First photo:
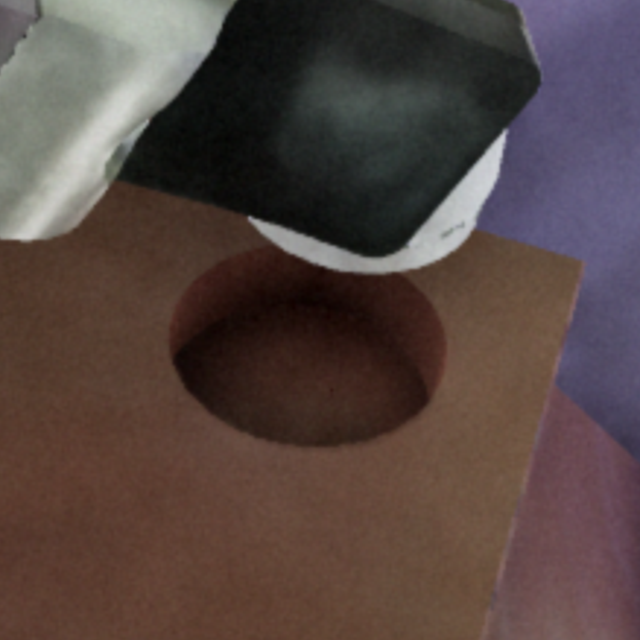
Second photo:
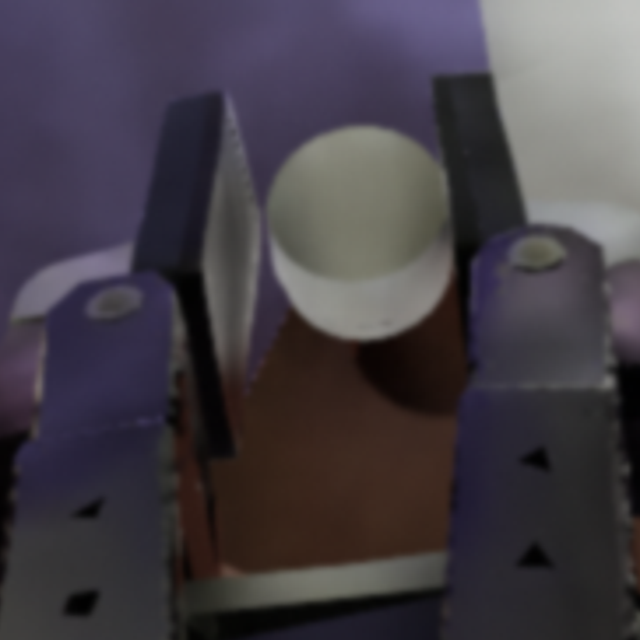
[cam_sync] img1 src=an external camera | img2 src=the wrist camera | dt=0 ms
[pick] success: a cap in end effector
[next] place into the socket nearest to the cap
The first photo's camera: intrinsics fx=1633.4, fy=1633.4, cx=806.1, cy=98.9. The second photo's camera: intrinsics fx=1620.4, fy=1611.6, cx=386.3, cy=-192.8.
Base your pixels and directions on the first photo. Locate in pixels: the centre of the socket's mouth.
(312, 339)
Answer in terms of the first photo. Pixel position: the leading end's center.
(361, 188)
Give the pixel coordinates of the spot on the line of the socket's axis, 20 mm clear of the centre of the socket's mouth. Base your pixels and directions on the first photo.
(349, 168)
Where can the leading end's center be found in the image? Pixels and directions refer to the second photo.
(367, 262)
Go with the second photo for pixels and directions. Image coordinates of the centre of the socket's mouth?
(443, 327)
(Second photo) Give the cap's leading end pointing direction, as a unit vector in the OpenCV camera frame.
[0.08, 0.73, 0.68]
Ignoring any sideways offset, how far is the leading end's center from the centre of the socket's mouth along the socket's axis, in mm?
9.8 mm
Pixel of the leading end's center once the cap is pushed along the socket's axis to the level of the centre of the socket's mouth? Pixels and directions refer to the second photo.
(373, 305)
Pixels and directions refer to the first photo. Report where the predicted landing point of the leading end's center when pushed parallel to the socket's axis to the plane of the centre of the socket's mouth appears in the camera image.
(343, 266)
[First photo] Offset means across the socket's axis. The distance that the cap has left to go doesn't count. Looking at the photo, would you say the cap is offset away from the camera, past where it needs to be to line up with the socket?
Yes
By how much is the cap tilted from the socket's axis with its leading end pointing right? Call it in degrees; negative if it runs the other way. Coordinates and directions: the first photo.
1
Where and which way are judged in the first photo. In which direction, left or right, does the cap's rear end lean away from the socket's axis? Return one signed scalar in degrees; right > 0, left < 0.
-1
